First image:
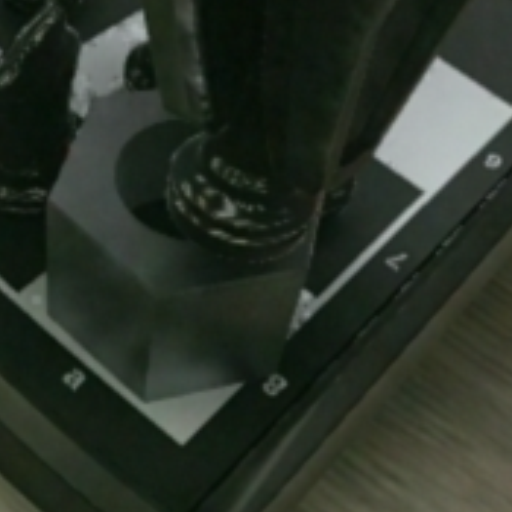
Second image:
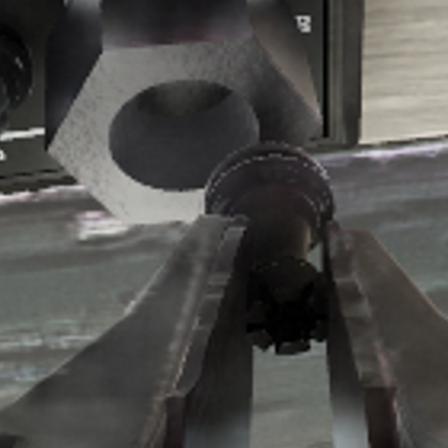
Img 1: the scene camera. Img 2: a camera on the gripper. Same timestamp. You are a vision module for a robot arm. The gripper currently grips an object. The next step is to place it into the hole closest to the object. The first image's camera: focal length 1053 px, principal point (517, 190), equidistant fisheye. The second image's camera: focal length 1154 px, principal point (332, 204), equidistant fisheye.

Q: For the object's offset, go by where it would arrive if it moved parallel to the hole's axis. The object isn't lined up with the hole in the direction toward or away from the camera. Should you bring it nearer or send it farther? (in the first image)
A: Farther
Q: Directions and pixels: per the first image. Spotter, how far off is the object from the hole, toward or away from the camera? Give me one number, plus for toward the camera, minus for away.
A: +10.4 mm
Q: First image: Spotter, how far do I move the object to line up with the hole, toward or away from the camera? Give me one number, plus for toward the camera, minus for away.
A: -10.4 mm
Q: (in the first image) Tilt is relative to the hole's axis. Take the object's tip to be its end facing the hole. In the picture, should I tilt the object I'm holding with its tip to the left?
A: No
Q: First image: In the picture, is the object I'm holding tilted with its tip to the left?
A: Yes
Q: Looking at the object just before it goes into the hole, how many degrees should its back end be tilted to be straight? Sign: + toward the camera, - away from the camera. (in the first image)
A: +10°
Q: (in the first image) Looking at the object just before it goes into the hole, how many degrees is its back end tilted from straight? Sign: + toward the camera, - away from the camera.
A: -10°
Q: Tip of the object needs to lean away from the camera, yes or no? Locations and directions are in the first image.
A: Yes
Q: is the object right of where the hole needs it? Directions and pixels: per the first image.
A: yes
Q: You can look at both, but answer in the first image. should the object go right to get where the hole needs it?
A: no
